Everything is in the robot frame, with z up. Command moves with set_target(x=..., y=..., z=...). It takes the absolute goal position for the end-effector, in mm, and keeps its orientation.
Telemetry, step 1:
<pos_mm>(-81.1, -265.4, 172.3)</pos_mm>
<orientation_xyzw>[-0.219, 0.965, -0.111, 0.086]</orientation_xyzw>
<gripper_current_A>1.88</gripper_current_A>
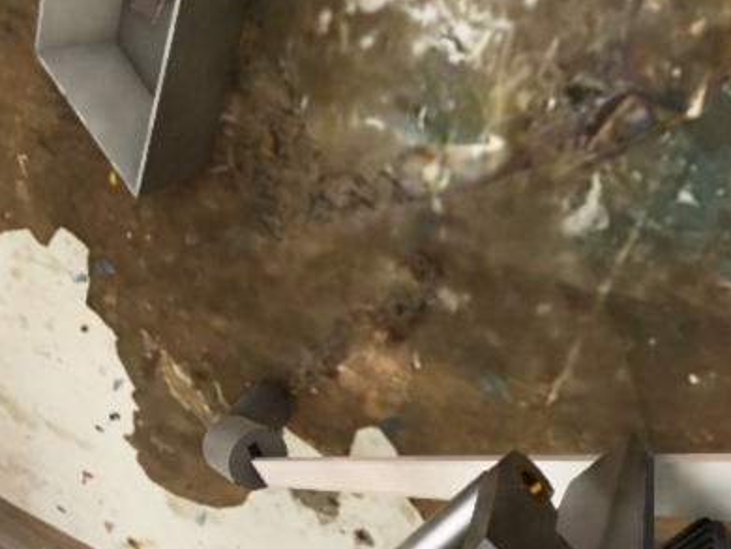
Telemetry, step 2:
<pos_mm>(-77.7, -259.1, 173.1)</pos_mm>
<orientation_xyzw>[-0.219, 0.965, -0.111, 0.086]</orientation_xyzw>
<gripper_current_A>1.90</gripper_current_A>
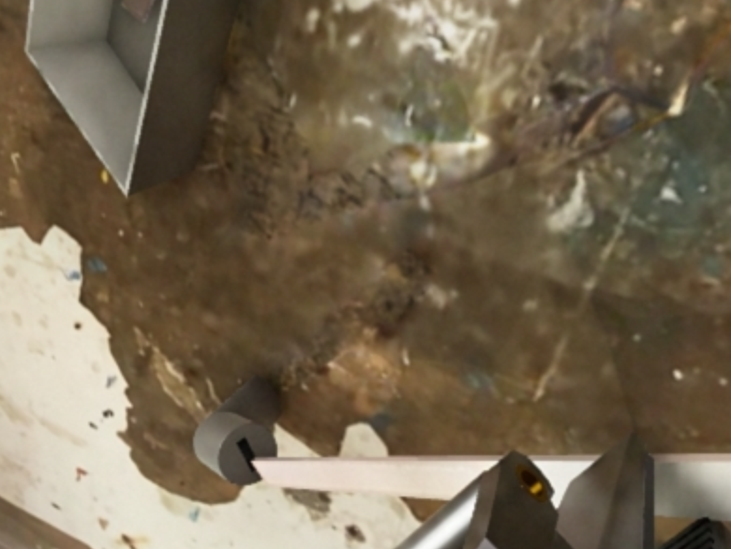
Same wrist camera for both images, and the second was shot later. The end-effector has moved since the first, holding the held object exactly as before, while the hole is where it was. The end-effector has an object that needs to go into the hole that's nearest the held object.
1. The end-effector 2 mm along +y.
set_target(x=-77.7, y=-257.1, z=173.1)
